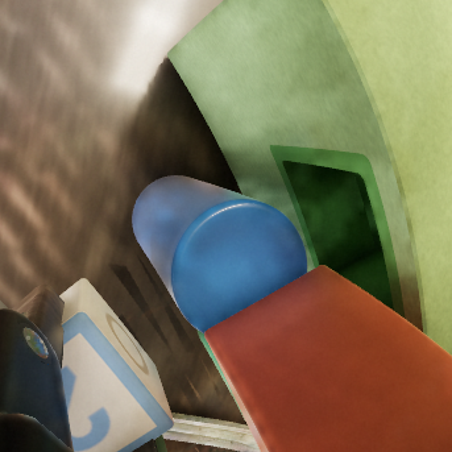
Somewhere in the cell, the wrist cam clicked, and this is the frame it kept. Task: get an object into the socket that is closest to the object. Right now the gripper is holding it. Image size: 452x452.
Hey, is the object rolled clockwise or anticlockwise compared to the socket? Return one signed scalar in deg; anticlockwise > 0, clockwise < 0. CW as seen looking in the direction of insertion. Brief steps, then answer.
Across its leading end, its midline runs from x=83, y=289 to x=166, y=392
Matched to the socket, that would run from x=83, y=291 to x=165, y=389
So it's rolled about 6° anticlockwise
Answer: +6
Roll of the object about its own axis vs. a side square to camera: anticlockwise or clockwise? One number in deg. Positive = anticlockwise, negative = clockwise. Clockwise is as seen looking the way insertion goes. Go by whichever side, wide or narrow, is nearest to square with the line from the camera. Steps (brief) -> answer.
Across its leading end, its midline runs from x=83, y=289 to x=166, y=392
Square to the camera, that would run from x=86, y=287 to x=167, y=400
So it's rolled about 19° clockwise
Answer: -19
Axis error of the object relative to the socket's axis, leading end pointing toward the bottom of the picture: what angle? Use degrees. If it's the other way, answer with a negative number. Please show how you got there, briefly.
Leading end at x=127, y=343
10 mm back along its center line: x=91, y=369
If it were straight, that would be at x=87, y=363
The difference has a component of 6.8 px toward the bottom of the picture
At about 4.5 px/mm, that's 6.8 / 4.5 = 1.5 mm
Its tail end leans asin(1.5 / 10) = 9° that way, so its leading end points toward the top of the picture
Answer: -9
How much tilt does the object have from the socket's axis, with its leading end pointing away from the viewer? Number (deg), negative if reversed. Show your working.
If it were straight, the object would be seen about 97° from end-on
It's seen about 98° from end-on
Its tail end leans 98 - 97 = 1° away from the viewer, so its leading end points toward the viewer
Answer: -1
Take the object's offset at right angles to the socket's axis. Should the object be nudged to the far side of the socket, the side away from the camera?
No
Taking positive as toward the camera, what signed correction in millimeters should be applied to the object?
+5.7 mm
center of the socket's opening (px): x=339, y=236
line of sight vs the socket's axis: 65°
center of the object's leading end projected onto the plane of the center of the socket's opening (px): x=329, y=239
